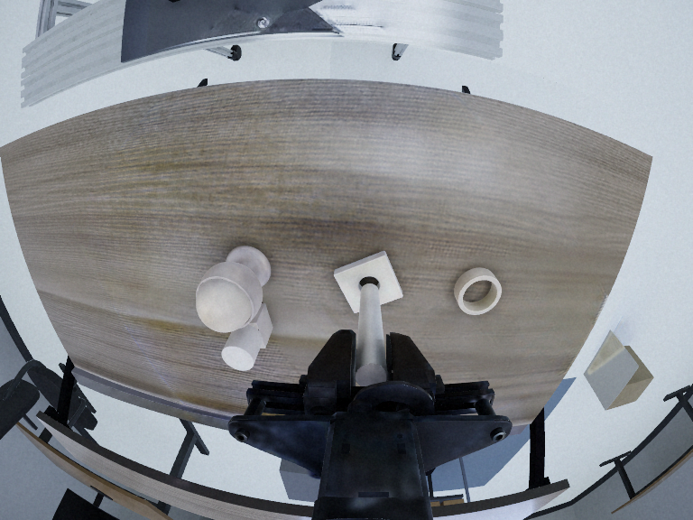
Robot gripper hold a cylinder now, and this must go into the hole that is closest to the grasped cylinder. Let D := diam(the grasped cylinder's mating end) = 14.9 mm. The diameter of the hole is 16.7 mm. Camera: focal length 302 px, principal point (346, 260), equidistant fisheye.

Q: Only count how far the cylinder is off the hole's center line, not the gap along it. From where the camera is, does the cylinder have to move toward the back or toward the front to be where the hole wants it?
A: front
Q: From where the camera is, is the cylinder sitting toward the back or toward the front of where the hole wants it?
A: back
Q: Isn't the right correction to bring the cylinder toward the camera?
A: Yes
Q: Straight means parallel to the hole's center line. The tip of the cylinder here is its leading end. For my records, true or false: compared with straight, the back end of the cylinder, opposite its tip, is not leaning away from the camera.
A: True
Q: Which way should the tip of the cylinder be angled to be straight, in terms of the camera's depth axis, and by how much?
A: Toward the camera, 14°
